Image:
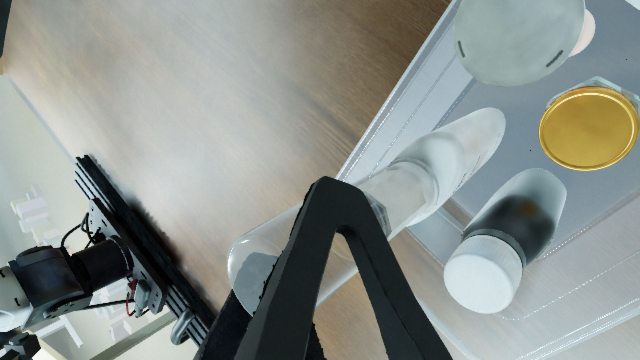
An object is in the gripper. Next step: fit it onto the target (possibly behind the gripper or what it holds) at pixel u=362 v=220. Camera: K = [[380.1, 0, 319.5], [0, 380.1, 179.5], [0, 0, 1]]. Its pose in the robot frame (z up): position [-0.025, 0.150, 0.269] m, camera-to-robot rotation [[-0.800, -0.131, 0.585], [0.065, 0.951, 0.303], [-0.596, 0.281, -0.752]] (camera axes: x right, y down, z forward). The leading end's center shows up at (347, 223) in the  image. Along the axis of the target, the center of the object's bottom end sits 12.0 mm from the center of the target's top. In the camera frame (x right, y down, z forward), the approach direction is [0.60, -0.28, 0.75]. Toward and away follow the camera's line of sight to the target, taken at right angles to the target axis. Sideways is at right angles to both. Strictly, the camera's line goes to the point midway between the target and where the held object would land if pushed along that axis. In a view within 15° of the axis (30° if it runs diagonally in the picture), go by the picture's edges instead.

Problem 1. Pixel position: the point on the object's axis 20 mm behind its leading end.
(315, 245)
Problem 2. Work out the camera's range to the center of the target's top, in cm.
15.5 cm
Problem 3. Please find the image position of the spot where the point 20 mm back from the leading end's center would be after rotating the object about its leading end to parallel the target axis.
(315, 245)
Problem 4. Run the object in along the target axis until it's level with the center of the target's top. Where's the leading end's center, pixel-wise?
(363, 212)
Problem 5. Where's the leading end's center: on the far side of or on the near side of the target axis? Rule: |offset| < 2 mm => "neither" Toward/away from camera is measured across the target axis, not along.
near side
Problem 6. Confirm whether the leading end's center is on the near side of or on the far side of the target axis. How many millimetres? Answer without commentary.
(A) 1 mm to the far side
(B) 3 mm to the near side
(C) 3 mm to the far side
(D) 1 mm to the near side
B
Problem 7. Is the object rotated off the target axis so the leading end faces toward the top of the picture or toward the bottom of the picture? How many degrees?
1 degree up
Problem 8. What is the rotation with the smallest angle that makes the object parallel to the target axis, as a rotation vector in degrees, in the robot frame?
[0, 1, 0]
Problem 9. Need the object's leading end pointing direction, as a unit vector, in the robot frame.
[0.01, -0.01, -1.00]
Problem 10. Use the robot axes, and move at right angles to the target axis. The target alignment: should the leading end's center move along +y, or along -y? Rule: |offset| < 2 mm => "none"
+y
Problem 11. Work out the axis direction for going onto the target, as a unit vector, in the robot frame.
[0.00, 0.00, -1.00]
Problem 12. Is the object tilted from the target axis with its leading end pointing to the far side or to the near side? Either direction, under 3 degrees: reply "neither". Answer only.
neither
